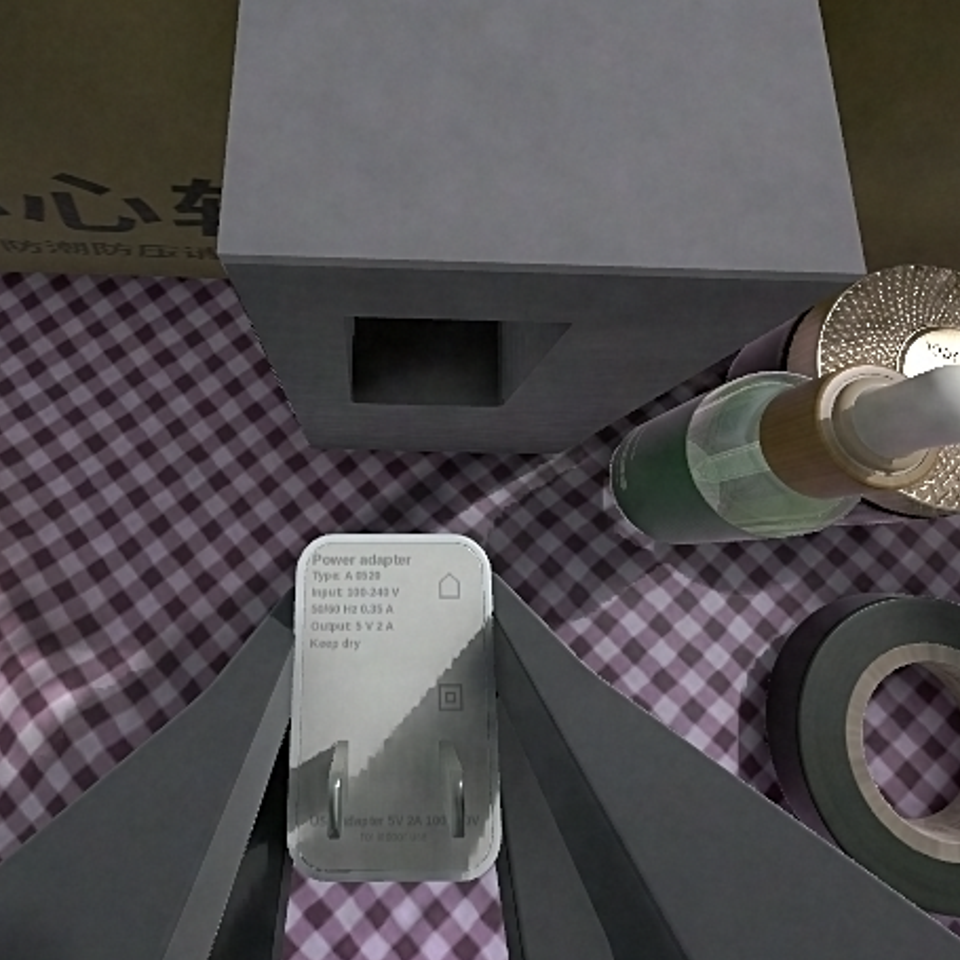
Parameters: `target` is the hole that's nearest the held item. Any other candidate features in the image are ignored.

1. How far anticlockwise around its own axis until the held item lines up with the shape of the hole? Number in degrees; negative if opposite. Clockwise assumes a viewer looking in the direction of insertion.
-1

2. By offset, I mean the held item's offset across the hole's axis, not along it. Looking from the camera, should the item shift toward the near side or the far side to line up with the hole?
Near side

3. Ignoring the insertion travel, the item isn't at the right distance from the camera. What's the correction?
Bring it closer to the camera.

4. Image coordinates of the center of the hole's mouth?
(439, 371)

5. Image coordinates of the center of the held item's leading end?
(391, 541)

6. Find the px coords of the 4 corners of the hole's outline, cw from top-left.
(342, 316), (573, 322), (501, 407), (351, 403)

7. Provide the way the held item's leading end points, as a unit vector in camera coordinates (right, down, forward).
[0.00, -0.96, 0.28]

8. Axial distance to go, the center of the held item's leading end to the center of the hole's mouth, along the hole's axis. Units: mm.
24.3 mm

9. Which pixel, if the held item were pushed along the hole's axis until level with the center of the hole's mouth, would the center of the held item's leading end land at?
(393, 398)

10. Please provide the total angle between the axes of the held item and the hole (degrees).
1°
